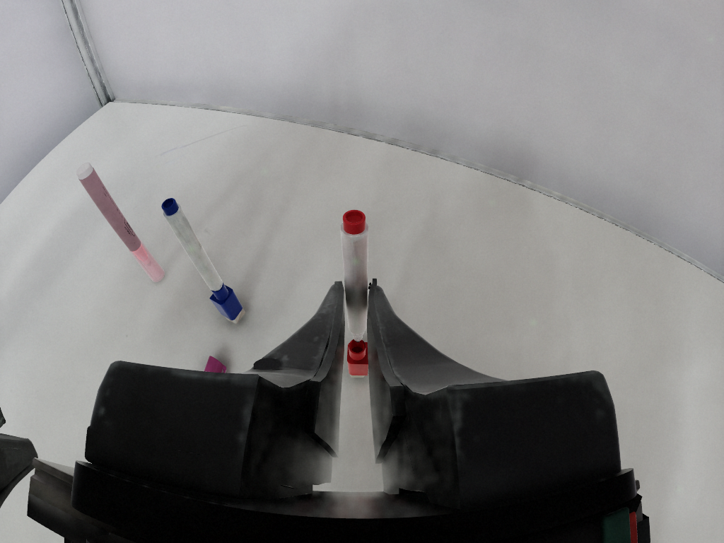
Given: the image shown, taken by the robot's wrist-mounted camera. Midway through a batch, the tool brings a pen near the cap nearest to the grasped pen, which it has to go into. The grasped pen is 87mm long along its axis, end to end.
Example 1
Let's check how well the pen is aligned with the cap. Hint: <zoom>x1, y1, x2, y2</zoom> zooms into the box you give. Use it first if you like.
<zoom>300, 280, 400, 380</zoom>
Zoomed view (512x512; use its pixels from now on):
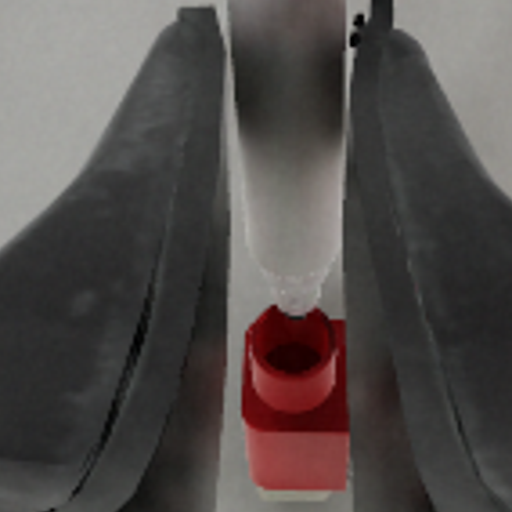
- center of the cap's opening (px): (292, 339)
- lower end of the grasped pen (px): (296, 311)

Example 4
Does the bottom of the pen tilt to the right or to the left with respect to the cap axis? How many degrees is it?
right, 0.6°

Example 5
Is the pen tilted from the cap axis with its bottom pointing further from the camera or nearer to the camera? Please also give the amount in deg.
nearer, 5.0°

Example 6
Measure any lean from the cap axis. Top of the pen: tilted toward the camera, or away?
Away
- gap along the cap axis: 1.3 mm
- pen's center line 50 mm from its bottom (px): (287, 21)
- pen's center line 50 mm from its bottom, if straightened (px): (294, 67)
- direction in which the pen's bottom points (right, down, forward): [0.01, 0.63, 0.78]
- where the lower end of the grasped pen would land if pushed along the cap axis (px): (296, 316)

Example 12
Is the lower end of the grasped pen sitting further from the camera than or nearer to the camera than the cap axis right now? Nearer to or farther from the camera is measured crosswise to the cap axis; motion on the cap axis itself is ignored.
further

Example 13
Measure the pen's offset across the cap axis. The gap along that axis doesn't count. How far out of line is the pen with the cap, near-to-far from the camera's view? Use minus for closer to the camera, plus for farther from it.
+2.6 mm
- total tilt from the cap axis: 5.1°
